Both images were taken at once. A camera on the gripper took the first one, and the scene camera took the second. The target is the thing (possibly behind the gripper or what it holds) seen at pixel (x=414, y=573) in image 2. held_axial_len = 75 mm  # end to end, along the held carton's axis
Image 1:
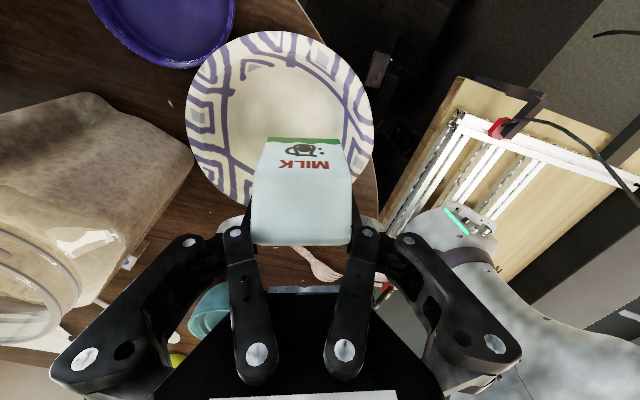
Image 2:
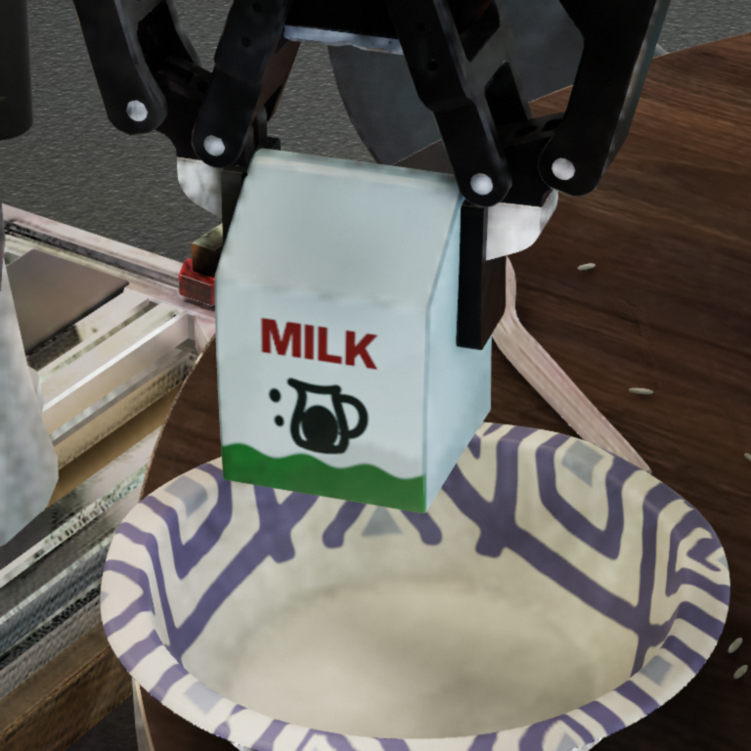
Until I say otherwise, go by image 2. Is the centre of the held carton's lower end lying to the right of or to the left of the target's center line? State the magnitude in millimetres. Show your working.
Leading end at (358, 447), target at (414, 573)
Gap along the axis ≈ 27.2 mm
Pushed straight in, it lands at (359, 542)
Its miss has a component of 54.7 px to the left
Scale that way ≈ 4.13 px/mm
Offset = 54.7 / 4.13 = 13.2 mm
Answer: 13.2 mm left
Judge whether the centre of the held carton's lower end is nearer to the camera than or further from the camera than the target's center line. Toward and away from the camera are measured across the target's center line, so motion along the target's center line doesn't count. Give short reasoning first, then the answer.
Image 2: leading end at (358, 447), target at (414, 573)
Image 1: leading end at (303, 168), target at (282, 143)
Let g be the gap along the axis, d the offset away from image 2's camera, and s the offset to the right in image 2
s ≈ -13.3 mm
In image 2 it looks 30.1 mm out along the axis: 0.83 g + 0.56 d + 0.01 s = 30.1
In image 1 it looks 15.0 mm out along the axis: 0.38 g + 0.79 d + 0.48 s = 15.0
Solving: g = 26.9 mm, d = 14.1 mm
Answer: Further
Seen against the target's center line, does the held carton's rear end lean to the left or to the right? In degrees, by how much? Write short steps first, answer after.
Leading end at (358, 447)
50 mm back along its center line: (356, 261)
If it were straight, that would be at (355, 262)
The difference has a component of 1.1 px to the right
At about 4.34 px/mm, that's 1.1 / 4.34 = 0.3 mm
Its rear end leans asin(0.3 / 50) = 0° that way
Answer: 0 deg
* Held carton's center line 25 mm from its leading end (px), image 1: (303, 186)
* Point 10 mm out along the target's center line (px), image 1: (282, 148)
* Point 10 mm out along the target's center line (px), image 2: (414, 538)
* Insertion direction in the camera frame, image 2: [0.01, 0.87, 0.50]
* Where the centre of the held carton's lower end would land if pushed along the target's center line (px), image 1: (303, 153)
